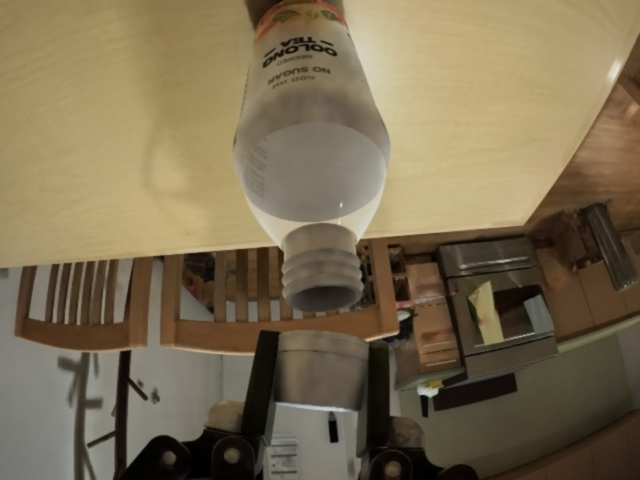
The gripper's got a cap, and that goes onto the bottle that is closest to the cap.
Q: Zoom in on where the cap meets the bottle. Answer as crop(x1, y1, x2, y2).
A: crop(190, 250, 420, 480)
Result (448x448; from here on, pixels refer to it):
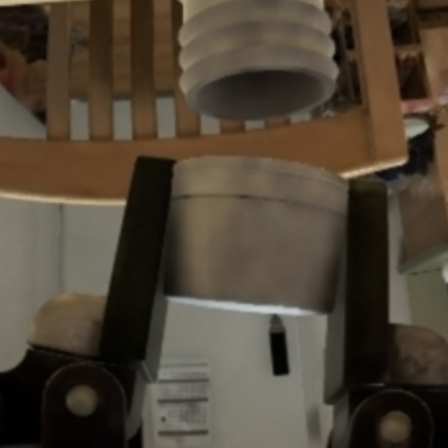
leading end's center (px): [260, 181]
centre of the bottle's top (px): [260, 96]
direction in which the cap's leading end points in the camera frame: [0.10, -0.85, 0.52]
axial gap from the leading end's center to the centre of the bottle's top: 11.1 mm
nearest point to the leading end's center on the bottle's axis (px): [265, 160]
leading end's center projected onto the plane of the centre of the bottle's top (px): [256, 123]
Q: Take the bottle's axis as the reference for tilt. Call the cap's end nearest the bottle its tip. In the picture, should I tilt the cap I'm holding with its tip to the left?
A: Yes
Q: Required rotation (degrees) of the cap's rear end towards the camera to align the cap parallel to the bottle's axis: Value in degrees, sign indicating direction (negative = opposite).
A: -1
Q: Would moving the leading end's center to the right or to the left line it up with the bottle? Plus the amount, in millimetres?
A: right, 1.2 mm
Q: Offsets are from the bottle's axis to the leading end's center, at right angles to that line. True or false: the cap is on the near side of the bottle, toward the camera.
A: False
